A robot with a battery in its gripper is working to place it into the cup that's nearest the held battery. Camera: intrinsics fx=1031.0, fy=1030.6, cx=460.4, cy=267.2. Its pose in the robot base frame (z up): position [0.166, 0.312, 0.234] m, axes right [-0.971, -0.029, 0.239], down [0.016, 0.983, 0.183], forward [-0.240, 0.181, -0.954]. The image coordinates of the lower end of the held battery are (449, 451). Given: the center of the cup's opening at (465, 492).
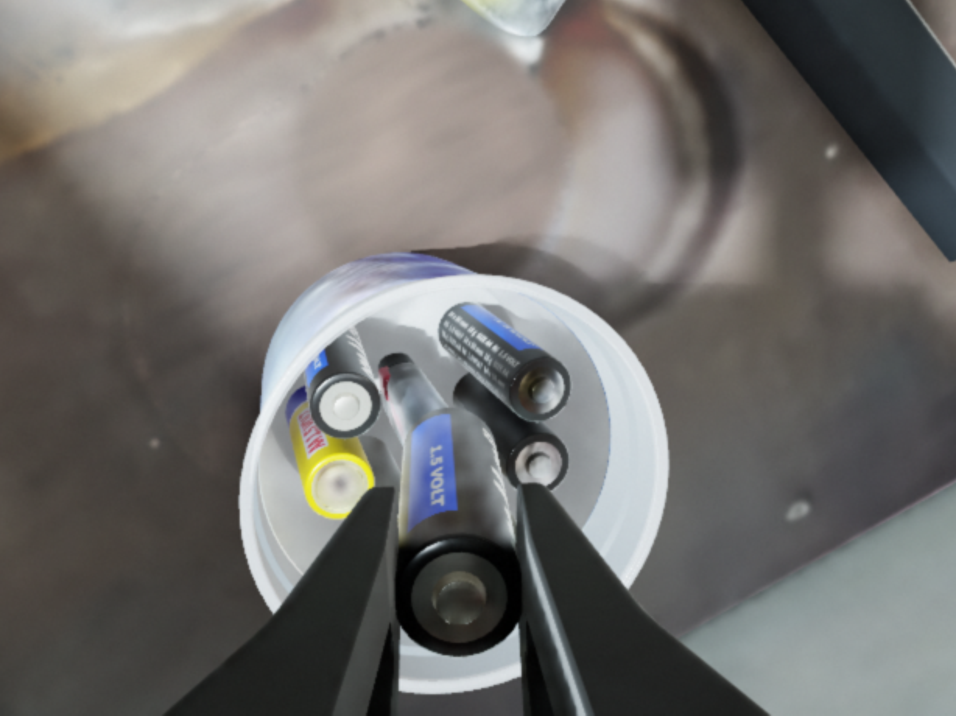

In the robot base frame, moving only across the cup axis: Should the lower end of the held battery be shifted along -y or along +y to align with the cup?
+y
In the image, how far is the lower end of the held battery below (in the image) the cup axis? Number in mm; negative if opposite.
-19.5
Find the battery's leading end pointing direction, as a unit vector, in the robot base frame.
[-0.21, 0.04, -0.98]
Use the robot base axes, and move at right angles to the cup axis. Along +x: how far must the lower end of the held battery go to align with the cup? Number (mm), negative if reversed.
-10.2
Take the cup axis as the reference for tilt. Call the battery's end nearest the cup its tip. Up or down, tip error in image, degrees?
Down 3°
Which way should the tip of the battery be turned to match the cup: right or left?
Left
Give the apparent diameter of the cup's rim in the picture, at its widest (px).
419
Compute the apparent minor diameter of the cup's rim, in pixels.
377
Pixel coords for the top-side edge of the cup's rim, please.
(465, 287)
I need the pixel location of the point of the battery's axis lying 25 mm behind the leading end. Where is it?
(453, 512)
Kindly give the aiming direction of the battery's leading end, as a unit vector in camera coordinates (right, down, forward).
[-0.03, -0.14, 0.99]
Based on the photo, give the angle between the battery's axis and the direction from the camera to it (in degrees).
18
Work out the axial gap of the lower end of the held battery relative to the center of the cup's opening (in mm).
28.3
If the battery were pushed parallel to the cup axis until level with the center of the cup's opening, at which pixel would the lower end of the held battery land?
(413, 395)
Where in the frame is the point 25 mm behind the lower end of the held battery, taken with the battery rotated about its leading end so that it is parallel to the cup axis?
(493, 518)
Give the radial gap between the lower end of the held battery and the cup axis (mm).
21.7
